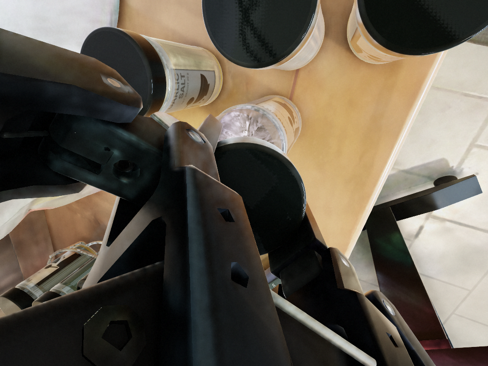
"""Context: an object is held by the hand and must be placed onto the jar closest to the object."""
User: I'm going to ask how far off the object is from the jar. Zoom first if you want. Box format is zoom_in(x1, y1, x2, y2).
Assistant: zoom_in(130, 0, 400, 270)
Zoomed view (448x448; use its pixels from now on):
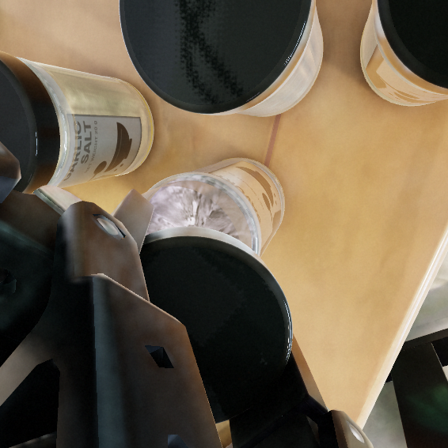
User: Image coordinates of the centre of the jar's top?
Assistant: (190, 244)
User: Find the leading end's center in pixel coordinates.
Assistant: (187, 320)
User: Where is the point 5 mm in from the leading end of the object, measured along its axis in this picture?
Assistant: (187, 328)
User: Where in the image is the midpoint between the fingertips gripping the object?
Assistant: (192, 285)
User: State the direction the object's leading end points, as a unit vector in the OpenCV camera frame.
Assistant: [-0.01, -0.35, 0.94]
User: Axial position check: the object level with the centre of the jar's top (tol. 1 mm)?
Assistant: no
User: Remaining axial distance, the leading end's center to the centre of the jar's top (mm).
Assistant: 37.7 mm
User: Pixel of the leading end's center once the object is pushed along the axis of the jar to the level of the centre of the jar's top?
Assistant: (225, 271)
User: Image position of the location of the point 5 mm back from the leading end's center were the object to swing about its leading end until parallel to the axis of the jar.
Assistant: (180, 329)
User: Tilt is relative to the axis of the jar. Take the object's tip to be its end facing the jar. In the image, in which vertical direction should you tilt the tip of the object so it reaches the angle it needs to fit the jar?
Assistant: Up
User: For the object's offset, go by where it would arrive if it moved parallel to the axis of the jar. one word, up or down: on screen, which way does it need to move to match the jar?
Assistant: up
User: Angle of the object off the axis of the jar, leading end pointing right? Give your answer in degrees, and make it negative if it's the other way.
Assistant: -18.9
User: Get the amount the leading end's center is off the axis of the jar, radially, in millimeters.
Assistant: 14.3 mm
